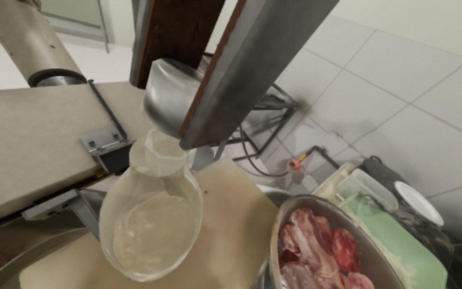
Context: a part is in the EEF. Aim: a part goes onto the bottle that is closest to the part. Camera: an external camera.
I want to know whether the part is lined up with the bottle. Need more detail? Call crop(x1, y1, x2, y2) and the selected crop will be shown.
crop(90, 50, 220, 180)
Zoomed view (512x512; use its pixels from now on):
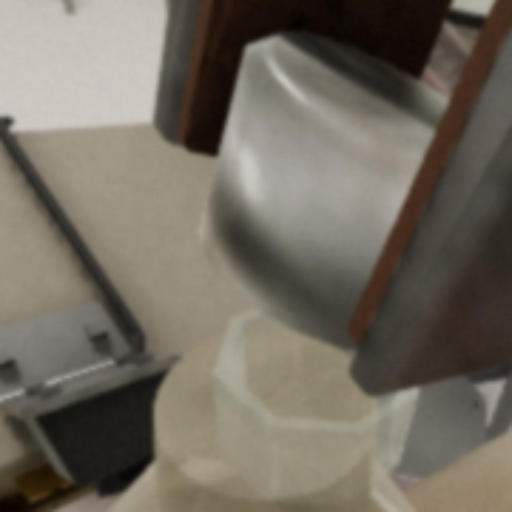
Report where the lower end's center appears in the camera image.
(347, 267)
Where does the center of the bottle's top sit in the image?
(326, 355)
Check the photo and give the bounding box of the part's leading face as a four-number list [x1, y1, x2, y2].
[199, 190, 461, 356]
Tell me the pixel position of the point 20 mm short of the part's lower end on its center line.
(415, 111)
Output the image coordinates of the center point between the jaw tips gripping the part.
(363, 244)
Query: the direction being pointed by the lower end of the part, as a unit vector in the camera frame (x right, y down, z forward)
[-0.53, 0.69, 0.49]
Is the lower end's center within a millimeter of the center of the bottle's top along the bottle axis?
No
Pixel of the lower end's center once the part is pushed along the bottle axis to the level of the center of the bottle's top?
(340, 333)
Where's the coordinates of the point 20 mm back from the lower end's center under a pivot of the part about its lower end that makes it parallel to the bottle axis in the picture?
(364, 99)
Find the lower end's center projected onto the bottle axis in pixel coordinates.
(331, 288)
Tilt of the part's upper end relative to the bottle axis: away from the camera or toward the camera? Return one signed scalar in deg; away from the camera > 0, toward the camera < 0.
5.7
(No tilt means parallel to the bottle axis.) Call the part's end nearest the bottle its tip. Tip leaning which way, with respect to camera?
Toward the camera.
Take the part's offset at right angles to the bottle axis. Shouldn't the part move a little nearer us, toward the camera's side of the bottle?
Yes
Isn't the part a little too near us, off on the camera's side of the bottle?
No
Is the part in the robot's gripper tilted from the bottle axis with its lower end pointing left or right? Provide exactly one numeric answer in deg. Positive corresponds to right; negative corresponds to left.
-14.0
